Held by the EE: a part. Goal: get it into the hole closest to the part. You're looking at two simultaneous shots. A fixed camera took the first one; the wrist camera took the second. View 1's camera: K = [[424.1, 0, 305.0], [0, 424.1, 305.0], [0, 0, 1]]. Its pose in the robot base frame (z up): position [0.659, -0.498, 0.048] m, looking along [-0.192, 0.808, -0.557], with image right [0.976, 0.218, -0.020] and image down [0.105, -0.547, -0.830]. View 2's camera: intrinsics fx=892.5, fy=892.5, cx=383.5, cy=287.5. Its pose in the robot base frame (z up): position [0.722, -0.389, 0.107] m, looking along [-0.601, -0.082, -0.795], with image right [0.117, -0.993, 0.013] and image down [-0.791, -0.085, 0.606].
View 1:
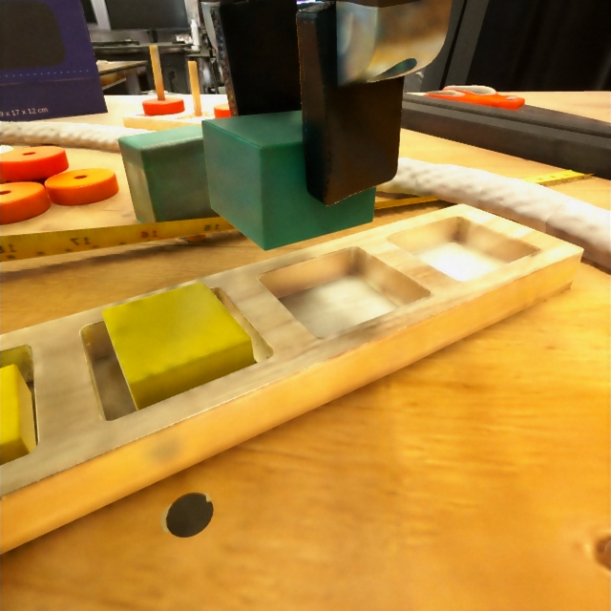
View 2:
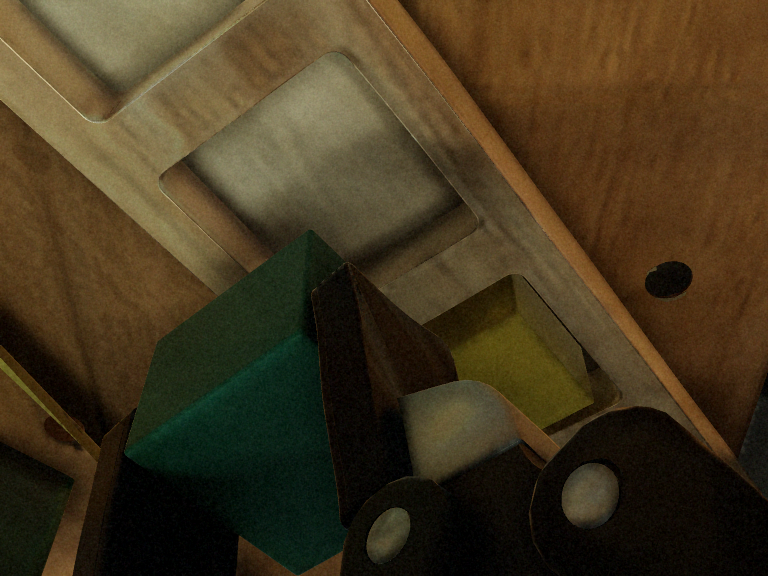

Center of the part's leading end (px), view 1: [289, 215]
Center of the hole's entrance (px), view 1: [340, 284]
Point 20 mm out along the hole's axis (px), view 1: [341, 221]
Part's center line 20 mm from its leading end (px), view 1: [289, 140]
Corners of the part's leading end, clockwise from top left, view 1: [209, 209], [308, 189], [374, 222], [264, 252]
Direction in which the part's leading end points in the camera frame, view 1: [-0.02, 0.83, 0.56]
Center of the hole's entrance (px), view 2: [321, 203]
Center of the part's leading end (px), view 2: [308, 354]
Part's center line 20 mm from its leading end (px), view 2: [299, 447]
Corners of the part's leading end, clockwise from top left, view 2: [155, 340], [311, 225], [456, 367], [305, 460]
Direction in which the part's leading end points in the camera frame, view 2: [-0.01, -0.57, 0.82]
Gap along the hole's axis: 21 mm
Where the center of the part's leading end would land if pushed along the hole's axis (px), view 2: [314, 275]
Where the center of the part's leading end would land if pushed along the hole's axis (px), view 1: [292, 279]

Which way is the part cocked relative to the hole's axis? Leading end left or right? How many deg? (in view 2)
0°

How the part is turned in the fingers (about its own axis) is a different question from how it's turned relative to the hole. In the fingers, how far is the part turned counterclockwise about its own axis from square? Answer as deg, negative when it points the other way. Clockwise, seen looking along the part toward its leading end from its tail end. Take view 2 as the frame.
+1

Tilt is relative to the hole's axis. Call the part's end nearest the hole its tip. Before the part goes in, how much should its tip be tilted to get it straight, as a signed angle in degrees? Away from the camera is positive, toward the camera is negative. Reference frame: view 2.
-2°

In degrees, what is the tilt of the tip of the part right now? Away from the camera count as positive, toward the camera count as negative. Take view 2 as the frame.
+2°

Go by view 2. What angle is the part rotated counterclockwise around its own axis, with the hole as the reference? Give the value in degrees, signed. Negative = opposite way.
+3

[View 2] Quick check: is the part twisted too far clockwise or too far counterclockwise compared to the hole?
counterclockwise

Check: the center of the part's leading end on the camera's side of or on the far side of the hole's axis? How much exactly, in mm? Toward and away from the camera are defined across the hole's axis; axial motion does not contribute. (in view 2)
Far side, 15 mm

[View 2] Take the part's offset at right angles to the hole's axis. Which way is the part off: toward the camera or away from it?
Away from the camera, 15 mm.

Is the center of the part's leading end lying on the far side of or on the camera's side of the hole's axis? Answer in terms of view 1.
Far side

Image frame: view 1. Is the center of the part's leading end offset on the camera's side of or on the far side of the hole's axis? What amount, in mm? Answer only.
Far side, 3 mm
